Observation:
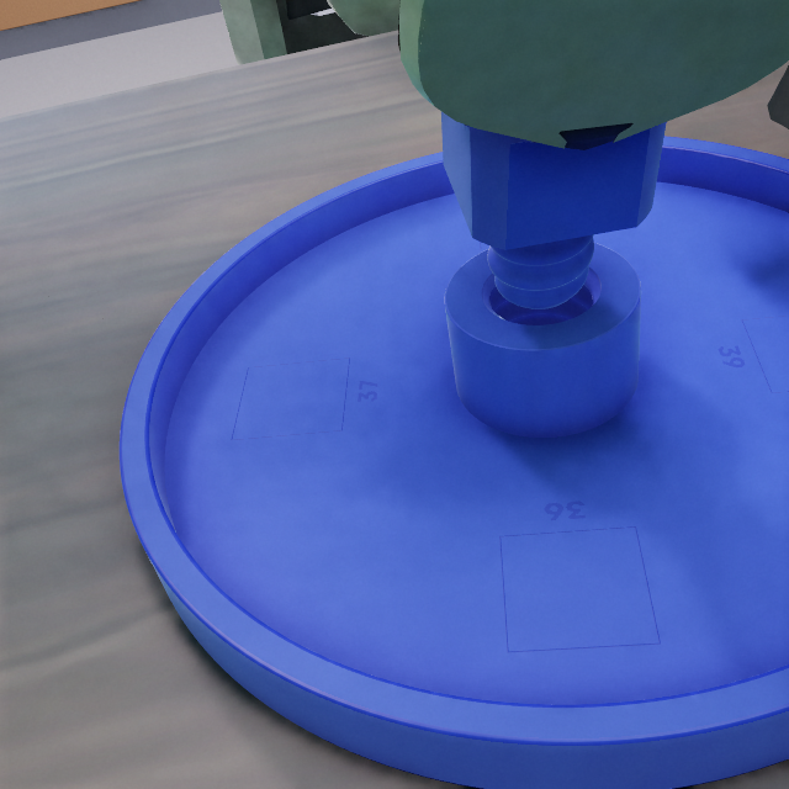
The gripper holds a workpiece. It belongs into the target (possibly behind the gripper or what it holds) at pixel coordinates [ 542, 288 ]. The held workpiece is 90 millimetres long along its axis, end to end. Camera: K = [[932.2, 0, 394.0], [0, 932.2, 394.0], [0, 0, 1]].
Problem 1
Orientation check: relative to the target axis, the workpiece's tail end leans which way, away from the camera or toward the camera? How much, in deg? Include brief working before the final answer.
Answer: If it were straight, the workpiece would be seen about 55° from end-on
It's seen about 49° from end-on
Its tail end leans 55 - 49 = 6° toward the camera, so its leading end points away from the camera
Final answer: toward, 6°
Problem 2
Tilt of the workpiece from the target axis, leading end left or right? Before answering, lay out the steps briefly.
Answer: Leading end at (536, 286)
30 mm back along its center line: (542, 168)
If it were straight, that would be at (528, 161)
The difference has a component of 13.8 px right
At about 5.19 px/mm, that's 13.8 / 5.19 = 2.7 mm
Its tail end leans asin(2.7 / 30) = 5° that way, so its leading end points left
Final answer: left
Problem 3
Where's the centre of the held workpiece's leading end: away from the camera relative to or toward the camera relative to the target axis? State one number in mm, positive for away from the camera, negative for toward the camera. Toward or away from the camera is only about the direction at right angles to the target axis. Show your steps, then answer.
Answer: Leading end at (536, 286), target at (542, 288)
Gap along the axis ≈ 3.8 mm
Pushed straight in, it lands at (537, 300)
Its miss has a component of 11.1 px toward the camera
Scale that way ≈ 2.66 px/mm
Offset = 11.1 / 2.66 = 4.2 mm
Final answer: -4.2
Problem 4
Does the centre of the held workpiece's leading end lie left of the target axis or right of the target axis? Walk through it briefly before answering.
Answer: Leading end at (536, 286), target at (542, 288)
Gap along the axis ≈ 3.8 mm
Pushed straight in, it lands at (537, 300)
Its miss has a component of 6.1 px left
Scale that way ≈ 4.56 px/mm
Offset = 6.1 / 4.56 = 1.3 mm
Final answer: left
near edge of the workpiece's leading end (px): (537, 313)
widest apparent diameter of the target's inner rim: 116 px
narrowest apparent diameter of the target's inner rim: 67 px
